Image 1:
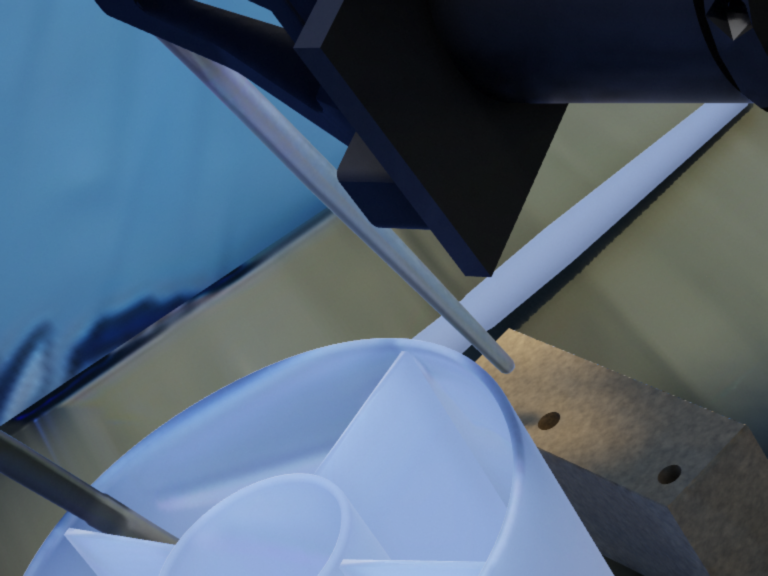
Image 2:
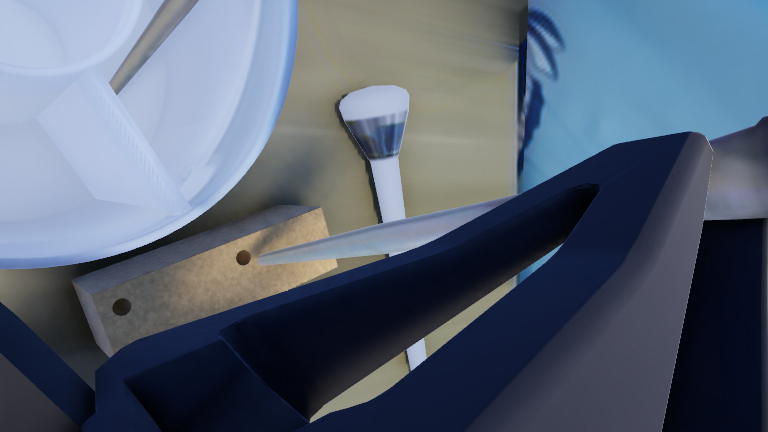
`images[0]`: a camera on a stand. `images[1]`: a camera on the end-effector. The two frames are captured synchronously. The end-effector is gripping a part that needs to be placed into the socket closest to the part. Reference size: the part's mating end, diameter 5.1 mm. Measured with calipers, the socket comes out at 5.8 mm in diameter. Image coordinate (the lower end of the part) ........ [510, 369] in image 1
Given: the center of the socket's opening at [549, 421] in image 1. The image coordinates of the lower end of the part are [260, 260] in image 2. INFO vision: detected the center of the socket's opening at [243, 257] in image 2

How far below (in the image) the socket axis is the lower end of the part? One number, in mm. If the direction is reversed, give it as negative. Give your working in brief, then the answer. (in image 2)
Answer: Leading end at [260, 260], socket at [243, 257]
Gap along the axis ≈ 19.8 mm
Pushed straight in, it lands at [237, 255]
Its miss has a component of 1.4 px up in the image
Scale that way ≈ 2.7 px/mm
Offset = 1.4 / 2.7 = 0.5 mm
Final answer: -0.5
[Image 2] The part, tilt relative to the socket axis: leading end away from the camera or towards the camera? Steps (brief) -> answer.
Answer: Leading end at [260, 260]
50 mm back along its center line: [334, 247]
If it were straight, that would be at [339, 277]
The difference has a component of 9.8 px towards the camera
At about 3.07 px/mm, that's 9.8 / 3.07 = 3.2 mm
Its tail end leans asin(3.2 / 50) = 4° that way, so its leading end points away from the camera
Final answer: Away
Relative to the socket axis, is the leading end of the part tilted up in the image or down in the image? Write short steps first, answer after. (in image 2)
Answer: Leading end at [260, 260]
50 mm back along its center line: [334, 247]
If it were straight, that would be at [339, 277]
The difference has a component of 28.8 px up in the image
At about 3.68 px/mm, that's 28.8 / 3.68 = 7.8 mm
Its tail end leans asin(7.8 / 50) = 9° that way, so its leading end points down in the image
Final answer: Down
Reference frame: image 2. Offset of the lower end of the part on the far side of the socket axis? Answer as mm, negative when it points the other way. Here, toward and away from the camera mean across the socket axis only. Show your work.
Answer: Image 2: leading end at [260, 260], socket at [243, 257]
Image 1: leading end at [510, 369], socket at [549, 421]
Let g be the gap along the axis, d the offset away from image 2's camera, and s the offset downward in image 2
s ≈ -0.5 mm
In image 2 it looks 5.7 mm out along the axis: 0.41 g + 0.91 d = 5.7
In image 1 it looks 14.6 mm out along the axis: 0.81 g + 0.57 d - 0.13 s = 14.6
Solving: g = 19.8 mm, d = -2.7 mm
Final answer: -2.7
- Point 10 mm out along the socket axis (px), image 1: [530, 391]
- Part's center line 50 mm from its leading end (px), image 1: [381, 239]
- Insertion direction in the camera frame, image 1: [0.47, 0.71, 0.53]
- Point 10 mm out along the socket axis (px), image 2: [254, 260]
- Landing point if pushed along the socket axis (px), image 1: [548, 428]
